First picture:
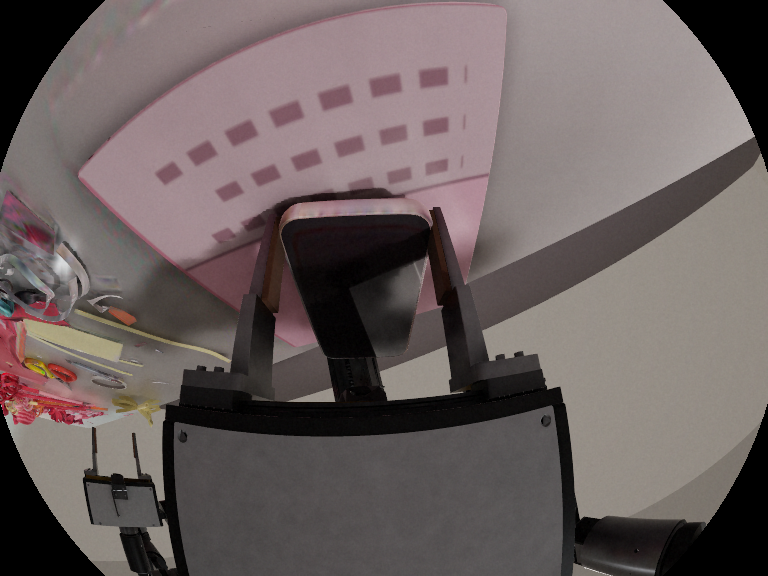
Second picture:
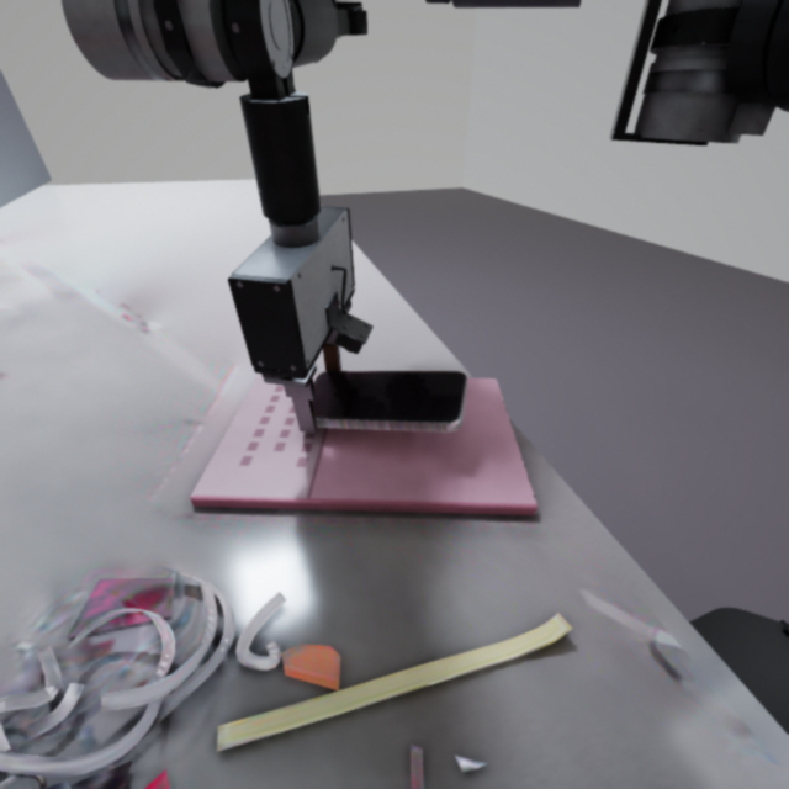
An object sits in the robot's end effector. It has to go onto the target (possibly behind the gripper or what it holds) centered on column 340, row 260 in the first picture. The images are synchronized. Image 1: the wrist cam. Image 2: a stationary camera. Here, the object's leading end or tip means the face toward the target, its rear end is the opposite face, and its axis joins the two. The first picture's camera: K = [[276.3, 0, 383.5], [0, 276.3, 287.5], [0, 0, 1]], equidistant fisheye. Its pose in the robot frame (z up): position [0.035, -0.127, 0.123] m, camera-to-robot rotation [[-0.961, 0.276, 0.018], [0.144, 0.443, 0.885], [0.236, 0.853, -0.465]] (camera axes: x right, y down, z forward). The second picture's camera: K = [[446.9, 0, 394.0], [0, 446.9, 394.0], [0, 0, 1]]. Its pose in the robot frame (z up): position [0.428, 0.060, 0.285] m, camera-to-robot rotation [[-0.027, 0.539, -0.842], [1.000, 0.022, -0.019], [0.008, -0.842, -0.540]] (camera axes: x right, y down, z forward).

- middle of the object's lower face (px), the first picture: (360, 296)
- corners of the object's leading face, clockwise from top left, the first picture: (278, 203), (431, 196), (404, 343), (325, 347)
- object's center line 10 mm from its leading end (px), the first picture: (361, 308)
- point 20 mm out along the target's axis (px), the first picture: (345, 284)
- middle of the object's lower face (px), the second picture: (384, 403)
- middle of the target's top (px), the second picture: (371, 427)
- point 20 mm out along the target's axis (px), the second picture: (370, 410)
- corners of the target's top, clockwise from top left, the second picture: (259, 372), (496, 377), (539, 508), (187, 499)
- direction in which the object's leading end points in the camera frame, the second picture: [0.16, 0.75, 0.64]
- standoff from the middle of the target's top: 25 mm
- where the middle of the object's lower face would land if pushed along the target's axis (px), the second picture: (384, 423)
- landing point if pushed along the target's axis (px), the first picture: (354, 267)
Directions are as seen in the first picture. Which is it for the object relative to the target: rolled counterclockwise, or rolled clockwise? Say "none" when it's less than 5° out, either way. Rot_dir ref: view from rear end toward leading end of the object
clockwise
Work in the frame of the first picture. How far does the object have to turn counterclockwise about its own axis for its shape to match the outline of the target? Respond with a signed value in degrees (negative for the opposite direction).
11
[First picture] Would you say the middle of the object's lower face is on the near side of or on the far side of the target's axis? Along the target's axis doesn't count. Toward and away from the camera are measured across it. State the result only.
far side
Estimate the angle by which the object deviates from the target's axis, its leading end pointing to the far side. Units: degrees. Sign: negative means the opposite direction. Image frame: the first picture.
9
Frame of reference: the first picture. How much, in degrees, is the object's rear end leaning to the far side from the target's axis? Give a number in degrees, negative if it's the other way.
-9
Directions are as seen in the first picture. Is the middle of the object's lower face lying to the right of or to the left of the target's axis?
right
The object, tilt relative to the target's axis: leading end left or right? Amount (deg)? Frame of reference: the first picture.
10° right
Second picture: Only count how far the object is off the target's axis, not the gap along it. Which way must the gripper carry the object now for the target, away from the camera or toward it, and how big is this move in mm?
Toward the camera, 6 mm.
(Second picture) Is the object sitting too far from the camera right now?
Yes
